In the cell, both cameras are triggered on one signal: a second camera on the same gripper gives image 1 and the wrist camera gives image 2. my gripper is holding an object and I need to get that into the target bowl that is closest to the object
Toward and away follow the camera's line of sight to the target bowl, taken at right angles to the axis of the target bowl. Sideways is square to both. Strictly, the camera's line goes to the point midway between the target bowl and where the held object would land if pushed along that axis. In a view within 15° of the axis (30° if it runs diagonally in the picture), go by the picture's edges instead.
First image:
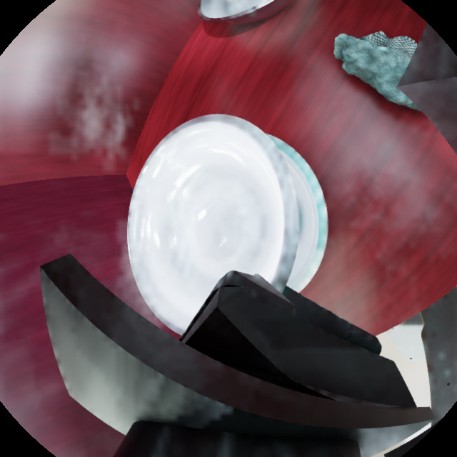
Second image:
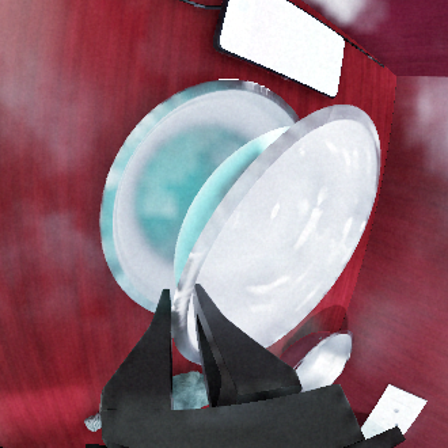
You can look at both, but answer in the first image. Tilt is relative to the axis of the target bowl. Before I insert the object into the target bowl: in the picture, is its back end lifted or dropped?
Lifted

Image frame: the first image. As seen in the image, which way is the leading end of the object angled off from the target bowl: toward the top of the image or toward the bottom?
bottom

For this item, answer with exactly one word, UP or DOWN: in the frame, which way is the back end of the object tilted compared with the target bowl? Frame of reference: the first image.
UP

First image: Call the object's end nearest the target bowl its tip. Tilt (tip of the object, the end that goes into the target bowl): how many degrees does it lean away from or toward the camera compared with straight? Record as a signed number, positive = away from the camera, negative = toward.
5°

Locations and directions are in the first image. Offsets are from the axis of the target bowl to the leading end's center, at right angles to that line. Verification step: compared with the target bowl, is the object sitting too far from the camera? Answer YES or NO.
YES
